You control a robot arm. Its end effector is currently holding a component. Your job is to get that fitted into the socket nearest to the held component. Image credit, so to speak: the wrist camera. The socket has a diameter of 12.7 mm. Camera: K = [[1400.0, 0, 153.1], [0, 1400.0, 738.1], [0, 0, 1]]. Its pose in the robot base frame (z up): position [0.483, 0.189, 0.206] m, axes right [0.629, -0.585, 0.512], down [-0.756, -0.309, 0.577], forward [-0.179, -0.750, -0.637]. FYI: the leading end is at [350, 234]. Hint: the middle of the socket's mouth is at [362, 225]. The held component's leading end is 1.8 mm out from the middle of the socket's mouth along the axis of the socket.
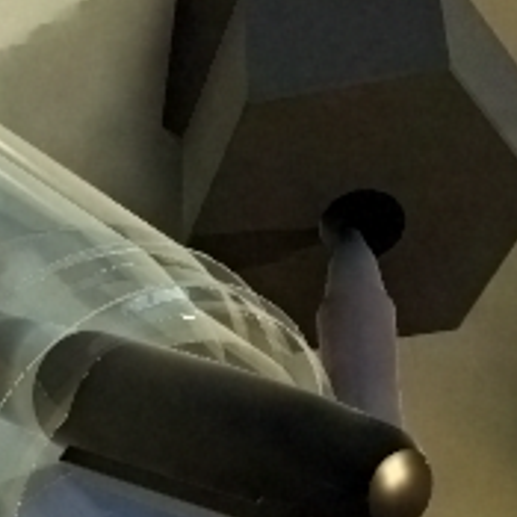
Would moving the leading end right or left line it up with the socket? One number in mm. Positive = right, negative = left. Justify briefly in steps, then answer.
Leading end at [350, 234], socket at [362, 225]
Gap along the axis ≈ 1.8 mm
Pushed straight in, it lands at [349, 226]
Its miss has a component of 12.2 px left
Scale that way ≈ 6.8 px/mm
Offset = 12.2 / 6.8 = 1.8 mm
=> 1.8
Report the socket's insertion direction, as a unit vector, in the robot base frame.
[0.56, -0.13, -0.82]
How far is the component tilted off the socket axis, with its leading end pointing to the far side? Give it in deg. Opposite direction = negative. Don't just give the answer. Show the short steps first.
If it were straight, the component would be seen about 40° from end-on
It's seen about 43° from end-on
Its back end leans 43 - 40 = 3° to the far side, so its leading end points to the near side
=> -3
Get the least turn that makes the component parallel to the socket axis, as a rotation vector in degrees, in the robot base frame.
[-2, 2, -2]
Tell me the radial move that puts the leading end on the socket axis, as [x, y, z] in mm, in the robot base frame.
[1.2, -0.9, 1.0]
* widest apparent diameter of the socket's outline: 87 px
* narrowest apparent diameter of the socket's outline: 69 px
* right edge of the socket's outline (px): [405, 219]
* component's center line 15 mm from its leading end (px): [355, 309]
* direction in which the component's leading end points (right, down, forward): [0.02, -0.89, 0.46]
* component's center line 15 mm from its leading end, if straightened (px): [356, 304]
